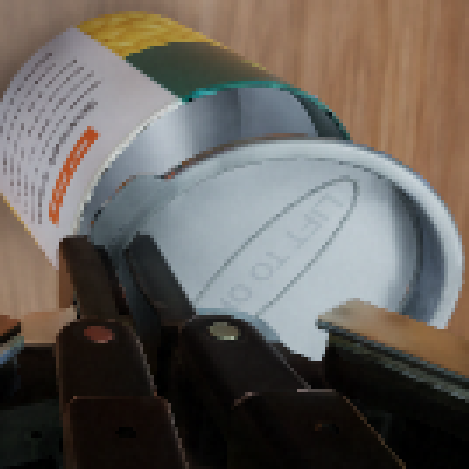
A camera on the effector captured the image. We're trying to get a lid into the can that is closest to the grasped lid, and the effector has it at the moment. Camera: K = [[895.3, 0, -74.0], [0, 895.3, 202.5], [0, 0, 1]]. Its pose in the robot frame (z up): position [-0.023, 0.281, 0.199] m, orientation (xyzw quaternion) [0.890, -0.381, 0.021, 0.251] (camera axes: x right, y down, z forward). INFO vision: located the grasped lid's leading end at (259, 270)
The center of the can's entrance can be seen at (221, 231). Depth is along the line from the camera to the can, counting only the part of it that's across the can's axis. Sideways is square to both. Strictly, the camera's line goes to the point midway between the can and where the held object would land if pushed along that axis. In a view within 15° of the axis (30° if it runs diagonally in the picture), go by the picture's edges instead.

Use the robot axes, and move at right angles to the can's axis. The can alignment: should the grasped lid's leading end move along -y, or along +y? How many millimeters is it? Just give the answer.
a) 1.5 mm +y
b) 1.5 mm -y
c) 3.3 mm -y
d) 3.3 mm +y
d
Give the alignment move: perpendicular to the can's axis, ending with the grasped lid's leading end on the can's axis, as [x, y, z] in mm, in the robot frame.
[0.6, 3.3, 0.0]
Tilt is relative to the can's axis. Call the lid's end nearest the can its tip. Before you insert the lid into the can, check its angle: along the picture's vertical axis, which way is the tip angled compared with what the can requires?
Up
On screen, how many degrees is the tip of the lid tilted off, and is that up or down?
14.6°, up
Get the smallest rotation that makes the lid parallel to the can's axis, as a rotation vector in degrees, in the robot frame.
[10, 15, 0]
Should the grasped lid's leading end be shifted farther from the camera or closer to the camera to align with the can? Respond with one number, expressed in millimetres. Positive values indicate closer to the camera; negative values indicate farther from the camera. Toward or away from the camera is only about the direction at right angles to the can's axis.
3.2
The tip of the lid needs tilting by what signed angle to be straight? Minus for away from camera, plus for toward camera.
+11.1°
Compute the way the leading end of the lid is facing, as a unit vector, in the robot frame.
[0.27, -0.17, -0.95]
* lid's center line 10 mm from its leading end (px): (272, 301)
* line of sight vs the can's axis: 41.9°
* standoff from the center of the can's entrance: 12.0 mm
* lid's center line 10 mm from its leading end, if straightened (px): (289, 297)
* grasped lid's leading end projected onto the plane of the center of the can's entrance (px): (227, 242)
